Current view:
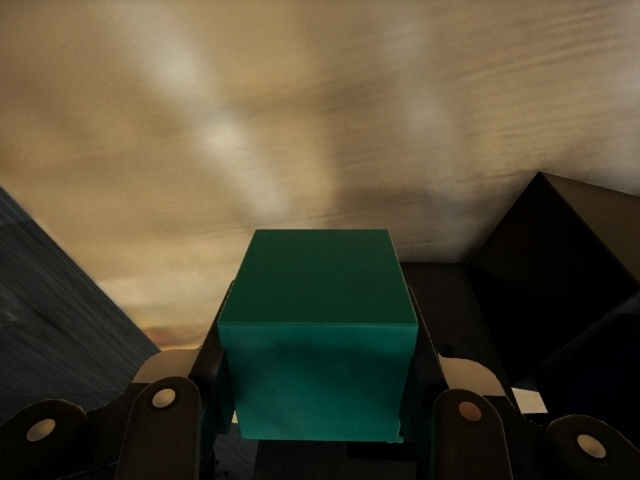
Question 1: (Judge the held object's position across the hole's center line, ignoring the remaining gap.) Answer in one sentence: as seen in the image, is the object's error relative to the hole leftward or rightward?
Its error is leftward.

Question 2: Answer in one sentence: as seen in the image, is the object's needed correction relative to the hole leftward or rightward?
Its needed correction is rightward.

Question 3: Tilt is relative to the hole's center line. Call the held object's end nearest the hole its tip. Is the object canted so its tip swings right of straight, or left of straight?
Right

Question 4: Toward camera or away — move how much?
12.9 mm away from the camera.

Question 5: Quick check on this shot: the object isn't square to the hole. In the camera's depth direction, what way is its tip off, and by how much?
Toward the camera, 11°
